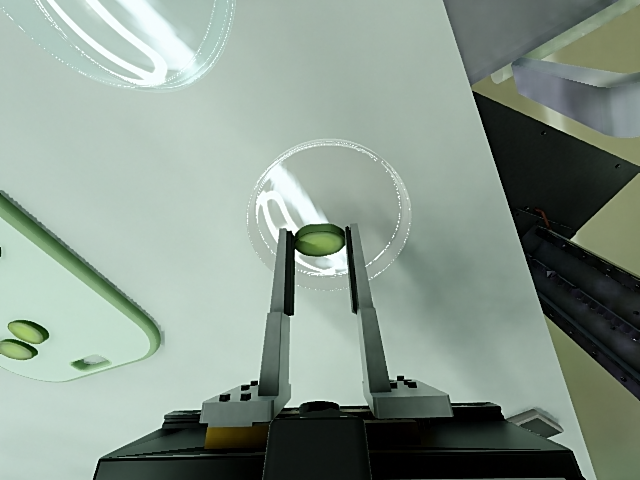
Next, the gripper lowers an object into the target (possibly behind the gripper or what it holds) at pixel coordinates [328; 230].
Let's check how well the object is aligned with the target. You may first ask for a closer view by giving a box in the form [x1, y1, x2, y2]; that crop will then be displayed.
[180, 50, 480, 350]
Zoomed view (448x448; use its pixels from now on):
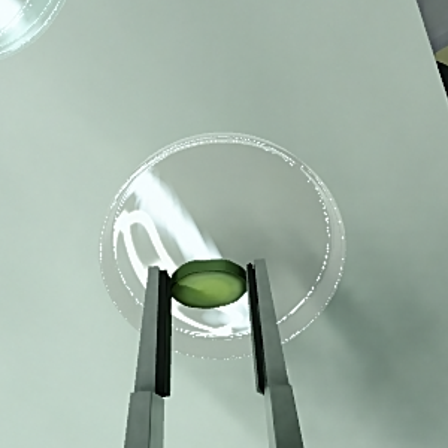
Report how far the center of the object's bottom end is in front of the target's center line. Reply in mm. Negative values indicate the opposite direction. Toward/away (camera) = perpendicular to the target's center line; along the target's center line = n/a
-0.7
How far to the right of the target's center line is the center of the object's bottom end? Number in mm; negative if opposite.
-5.6
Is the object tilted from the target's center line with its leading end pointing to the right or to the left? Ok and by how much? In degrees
1 deg left
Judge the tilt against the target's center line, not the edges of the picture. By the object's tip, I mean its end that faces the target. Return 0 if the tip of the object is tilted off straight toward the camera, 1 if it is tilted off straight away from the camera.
0
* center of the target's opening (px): [221, 269]
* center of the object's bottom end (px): [208, 280]
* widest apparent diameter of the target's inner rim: 239 px
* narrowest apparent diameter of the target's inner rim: 213 px
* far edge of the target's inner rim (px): [223, 357]
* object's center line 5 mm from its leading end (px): [209, 290]
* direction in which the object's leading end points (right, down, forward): [-0.03, -0.85, 0.52]
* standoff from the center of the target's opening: 7.6 mm
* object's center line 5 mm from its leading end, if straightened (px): [208, 286]
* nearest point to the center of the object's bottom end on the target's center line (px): [222, 278]
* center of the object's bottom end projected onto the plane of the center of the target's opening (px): [208, 271]
